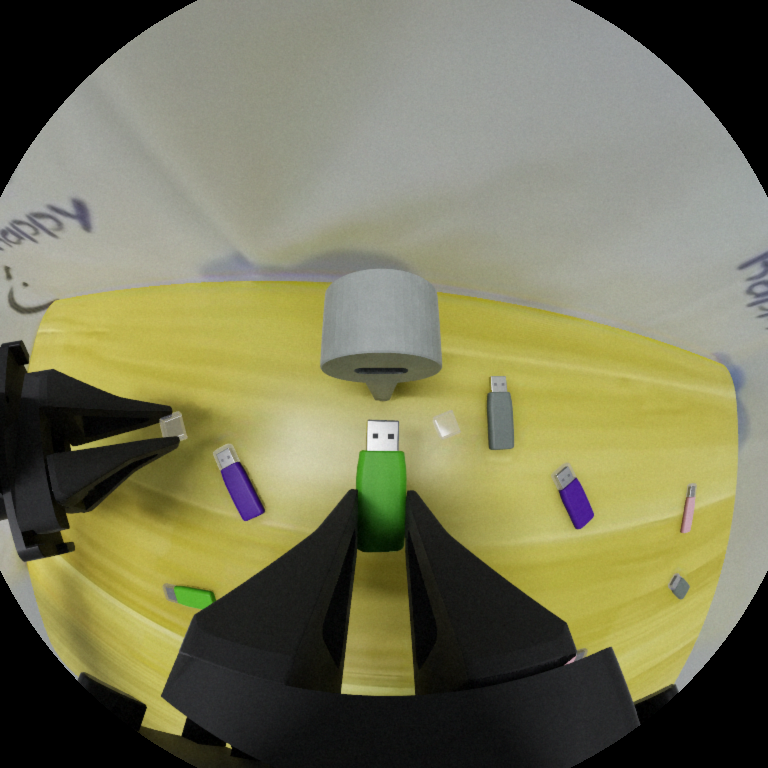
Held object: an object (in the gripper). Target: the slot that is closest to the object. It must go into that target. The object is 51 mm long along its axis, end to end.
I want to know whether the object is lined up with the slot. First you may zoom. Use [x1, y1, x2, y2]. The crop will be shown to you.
[250, 360, 510, 620]
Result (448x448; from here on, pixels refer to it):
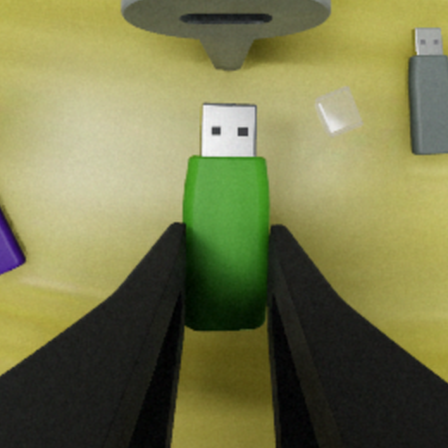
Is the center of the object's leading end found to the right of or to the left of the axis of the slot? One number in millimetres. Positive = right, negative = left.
1
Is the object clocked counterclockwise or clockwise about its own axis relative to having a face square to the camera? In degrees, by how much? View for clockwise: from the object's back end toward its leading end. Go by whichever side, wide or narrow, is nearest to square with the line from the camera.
Clockwise, 8.2°
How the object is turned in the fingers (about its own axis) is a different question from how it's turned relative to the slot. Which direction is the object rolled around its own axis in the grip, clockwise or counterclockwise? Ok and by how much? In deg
Clockwise, 8.3°
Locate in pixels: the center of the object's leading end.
[228, 104]
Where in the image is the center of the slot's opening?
[226, 18]
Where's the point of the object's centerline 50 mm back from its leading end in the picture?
[223, 324]
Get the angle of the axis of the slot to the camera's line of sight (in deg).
75.7°
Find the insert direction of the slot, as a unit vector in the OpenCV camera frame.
[0.00, -0.98, 0.20]
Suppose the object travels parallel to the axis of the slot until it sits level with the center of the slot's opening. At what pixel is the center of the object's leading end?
[228, 18]
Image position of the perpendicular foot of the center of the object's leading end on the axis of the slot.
[226, 104]
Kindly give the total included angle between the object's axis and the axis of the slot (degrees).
1.5°
